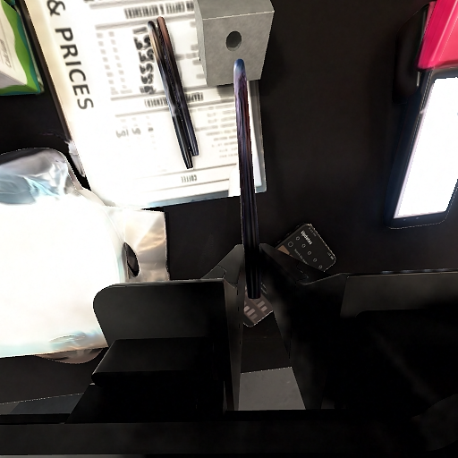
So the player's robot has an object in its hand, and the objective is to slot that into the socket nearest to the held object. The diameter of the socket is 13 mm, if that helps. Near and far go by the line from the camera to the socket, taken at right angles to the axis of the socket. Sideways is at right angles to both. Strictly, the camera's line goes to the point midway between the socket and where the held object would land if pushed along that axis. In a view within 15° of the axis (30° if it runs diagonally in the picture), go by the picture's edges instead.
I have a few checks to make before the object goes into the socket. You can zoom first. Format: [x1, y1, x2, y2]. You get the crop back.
[180, 0, 290, 110]
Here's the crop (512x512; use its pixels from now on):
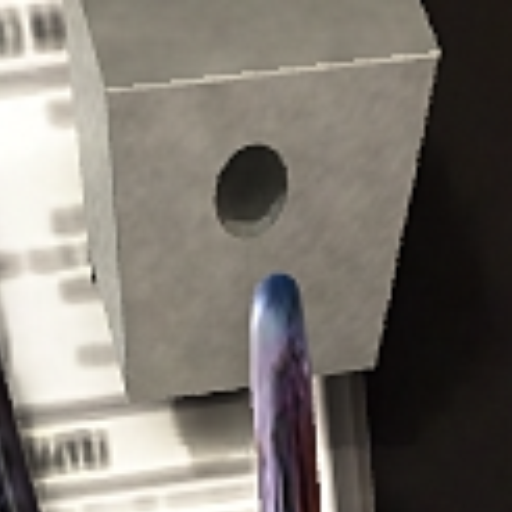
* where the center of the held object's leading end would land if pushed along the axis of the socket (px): (240, 181)
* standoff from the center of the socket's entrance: 25 mm
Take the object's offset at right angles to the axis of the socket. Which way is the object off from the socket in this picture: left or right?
left
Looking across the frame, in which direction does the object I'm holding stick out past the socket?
To the left.
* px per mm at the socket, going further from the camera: 6.7
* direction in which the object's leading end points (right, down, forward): [-0.04, -0.99, 0.17]
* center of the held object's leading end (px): (276, 297)
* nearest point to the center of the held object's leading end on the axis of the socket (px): (287, 308)
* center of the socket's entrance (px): (251, 193)
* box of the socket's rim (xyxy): [213, 144, 288, 239]
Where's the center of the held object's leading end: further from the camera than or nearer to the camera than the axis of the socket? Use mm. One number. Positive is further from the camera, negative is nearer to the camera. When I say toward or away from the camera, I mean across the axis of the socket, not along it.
-3
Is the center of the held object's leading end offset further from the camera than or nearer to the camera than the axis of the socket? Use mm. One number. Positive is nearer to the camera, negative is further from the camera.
3
